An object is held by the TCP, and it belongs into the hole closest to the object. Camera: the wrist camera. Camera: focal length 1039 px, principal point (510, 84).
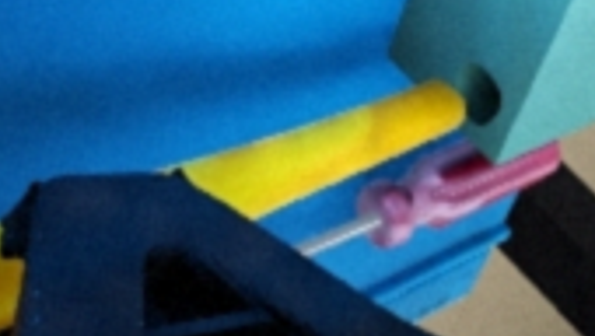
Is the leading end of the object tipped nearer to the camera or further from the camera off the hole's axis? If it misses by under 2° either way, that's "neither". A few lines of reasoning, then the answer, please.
Leading end at (449, 102)
30 mm back along its center line: (324, 150)
If it were straight, that would be at (300, 156)
The difference has a component of 21.6 px nearer to the camera
At about 3.88 px/mm, that's 21.6 / 3.88 = 5.6 mm
Its back end leans asin(5.6 / 30) = 11° that way, so its leading end points further from the camera
Answer: further
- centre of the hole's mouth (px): (476, 94)
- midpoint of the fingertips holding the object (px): (83, 237)
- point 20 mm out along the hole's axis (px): (386, 126)
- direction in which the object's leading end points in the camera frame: [0.54, -0.21, 0.82]
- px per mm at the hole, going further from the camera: 4.0
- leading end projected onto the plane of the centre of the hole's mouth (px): (477, 92)
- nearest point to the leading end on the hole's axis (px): (449, 104)
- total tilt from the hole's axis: 11°
